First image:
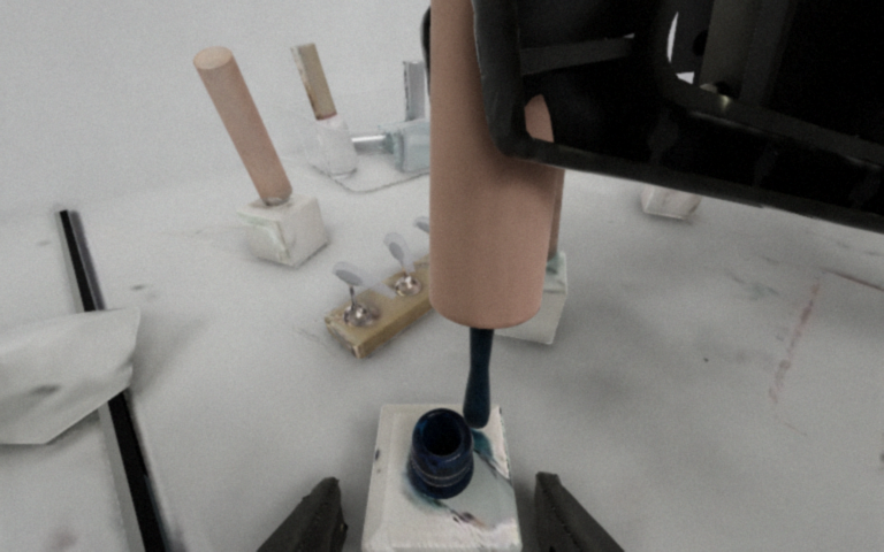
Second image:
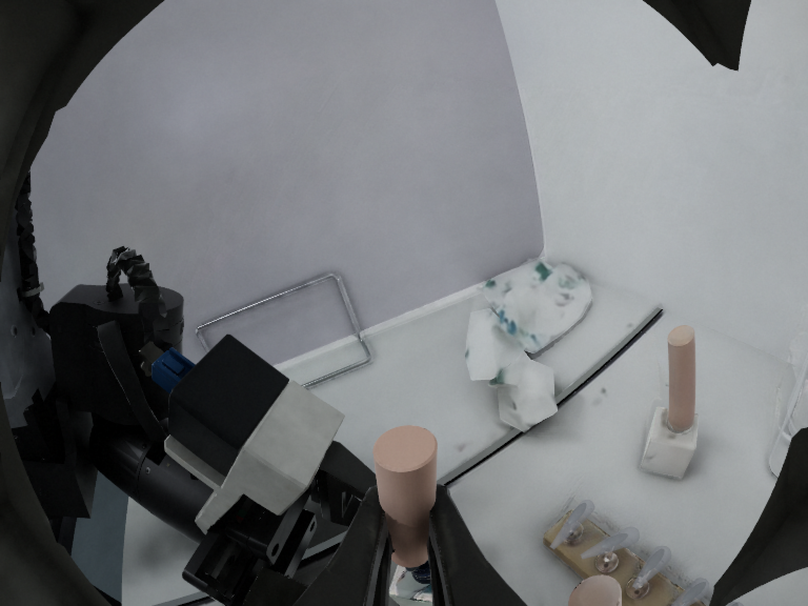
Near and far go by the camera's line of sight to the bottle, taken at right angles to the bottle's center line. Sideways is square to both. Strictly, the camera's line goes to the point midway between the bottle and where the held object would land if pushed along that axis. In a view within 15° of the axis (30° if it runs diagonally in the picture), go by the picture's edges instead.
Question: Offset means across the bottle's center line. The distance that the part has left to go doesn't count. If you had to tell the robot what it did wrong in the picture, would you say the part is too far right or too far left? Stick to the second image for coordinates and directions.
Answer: I'd say it's too far left.
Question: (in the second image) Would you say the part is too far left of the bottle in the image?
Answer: Yes
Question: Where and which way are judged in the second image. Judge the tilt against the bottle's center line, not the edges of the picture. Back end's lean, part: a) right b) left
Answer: a
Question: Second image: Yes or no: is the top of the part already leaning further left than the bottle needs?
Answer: no
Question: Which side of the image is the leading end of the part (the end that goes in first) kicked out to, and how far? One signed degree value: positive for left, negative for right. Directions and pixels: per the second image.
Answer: 9°
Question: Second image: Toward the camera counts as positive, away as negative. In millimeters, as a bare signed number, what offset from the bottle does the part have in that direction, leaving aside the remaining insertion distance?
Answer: 3
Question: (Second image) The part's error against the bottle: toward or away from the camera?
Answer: Toward
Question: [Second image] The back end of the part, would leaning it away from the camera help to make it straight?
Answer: Yes
